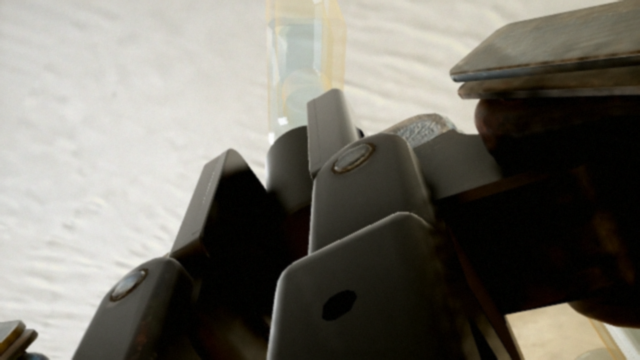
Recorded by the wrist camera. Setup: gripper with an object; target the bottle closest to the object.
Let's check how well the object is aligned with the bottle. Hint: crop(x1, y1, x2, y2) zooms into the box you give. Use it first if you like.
crop(200, 20, 390, 210)
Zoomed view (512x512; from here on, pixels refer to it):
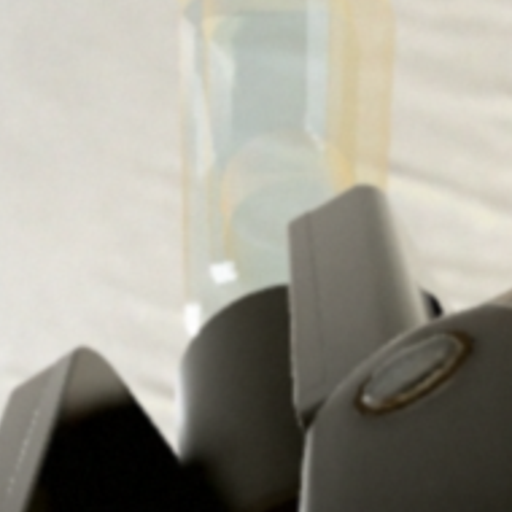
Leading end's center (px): [297, 393]
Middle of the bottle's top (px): [295, 244]
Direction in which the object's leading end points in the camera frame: [-0.11, -0.53, 0.84]
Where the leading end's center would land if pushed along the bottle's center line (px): [283, 281]
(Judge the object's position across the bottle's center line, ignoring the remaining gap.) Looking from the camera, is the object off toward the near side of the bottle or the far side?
Far side
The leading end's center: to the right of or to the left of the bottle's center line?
Left
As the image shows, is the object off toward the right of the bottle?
No
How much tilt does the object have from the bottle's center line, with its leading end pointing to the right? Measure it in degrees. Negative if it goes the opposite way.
-2
